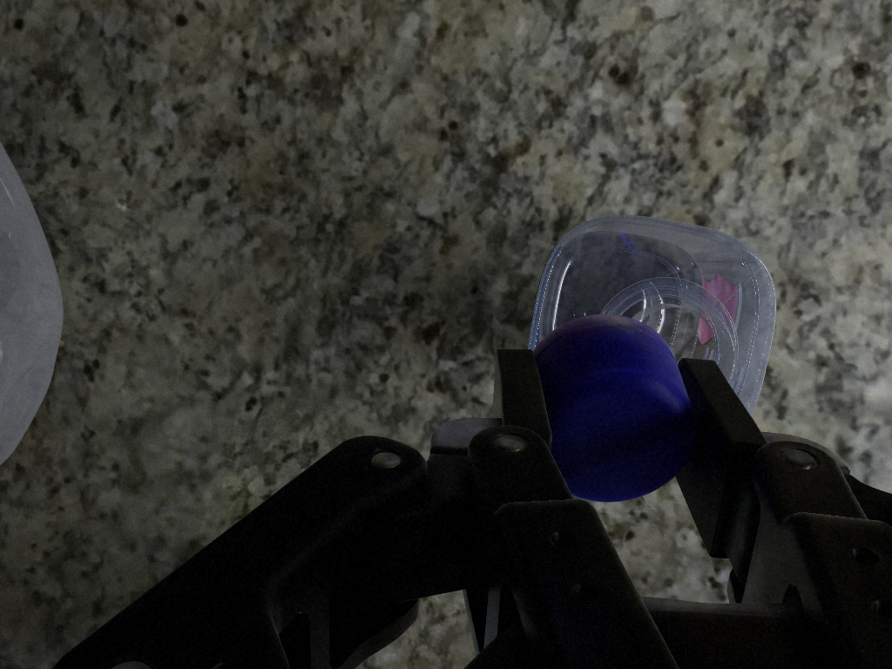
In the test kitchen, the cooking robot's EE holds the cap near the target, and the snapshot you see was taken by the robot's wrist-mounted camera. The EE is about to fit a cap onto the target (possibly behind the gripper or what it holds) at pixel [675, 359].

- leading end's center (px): (599, 380)
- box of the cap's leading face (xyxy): [522, 313, 676, 442]
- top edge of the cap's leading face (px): (605, 313)
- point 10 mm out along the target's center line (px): (682, 364)
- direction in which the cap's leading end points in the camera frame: [0.03, -0.49, 0.87]
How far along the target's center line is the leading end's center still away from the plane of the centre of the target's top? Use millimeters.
Hard to tell from nearly end-on: probably 0 to 15 mm. A look from the side would help.
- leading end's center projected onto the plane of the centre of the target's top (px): (596, 374)
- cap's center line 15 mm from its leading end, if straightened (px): (604, 392)
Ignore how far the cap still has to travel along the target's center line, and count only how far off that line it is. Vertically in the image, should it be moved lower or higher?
Higher
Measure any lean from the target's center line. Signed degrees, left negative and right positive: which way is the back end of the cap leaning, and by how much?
+5°
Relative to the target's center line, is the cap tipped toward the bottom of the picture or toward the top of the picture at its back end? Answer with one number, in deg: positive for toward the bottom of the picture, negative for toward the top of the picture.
24
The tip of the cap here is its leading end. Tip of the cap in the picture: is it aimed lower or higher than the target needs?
higher
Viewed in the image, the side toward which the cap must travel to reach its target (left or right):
Right
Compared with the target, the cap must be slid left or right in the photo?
Right
